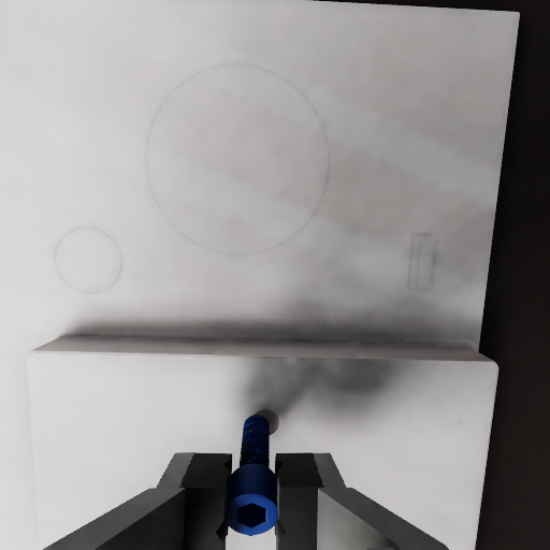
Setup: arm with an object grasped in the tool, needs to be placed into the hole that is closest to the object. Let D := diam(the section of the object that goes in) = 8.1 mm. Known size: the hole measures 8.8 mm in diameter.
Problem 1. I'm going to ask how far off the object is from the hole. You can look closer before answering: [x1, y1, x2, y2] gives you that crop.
[210, 370, 370, 530]
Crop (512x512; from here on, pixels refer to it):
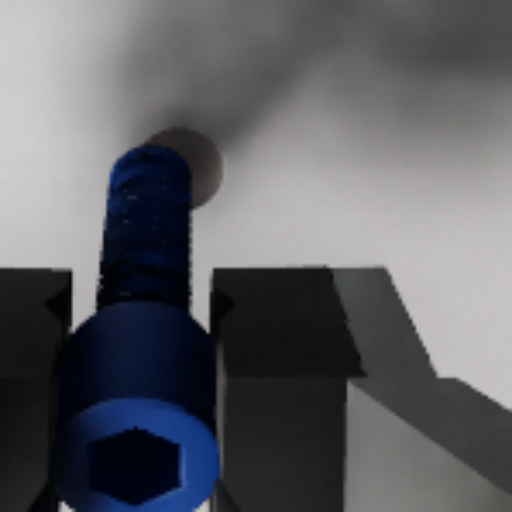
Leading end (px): [150, 175]
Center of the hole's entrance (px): [178, 171]
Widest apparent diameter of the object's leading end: 82 px
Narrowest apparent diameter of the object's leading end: 68 px
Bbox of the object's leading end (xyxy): [109, 140, 191, 209]
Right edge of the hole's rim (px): [223, 172]
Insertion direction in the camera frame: [-0.02, -0.12, 0.99]
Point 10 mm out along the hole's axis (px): [177, 239]
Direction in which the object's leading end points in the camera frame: [-0.02, -0.25, 0.97]
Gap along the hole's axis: 1.0 mm
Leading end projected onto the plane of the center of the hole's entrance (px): [150, 169]
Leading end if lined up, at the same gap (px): [178, 177]
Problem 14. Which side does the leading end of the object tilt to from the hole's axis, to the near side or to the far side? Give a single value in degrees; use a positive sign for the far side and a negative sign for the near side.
-7.4
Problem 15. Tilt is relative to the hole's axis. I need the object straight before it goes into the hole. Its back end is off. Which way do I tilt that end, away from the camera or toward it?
Toward the camera.
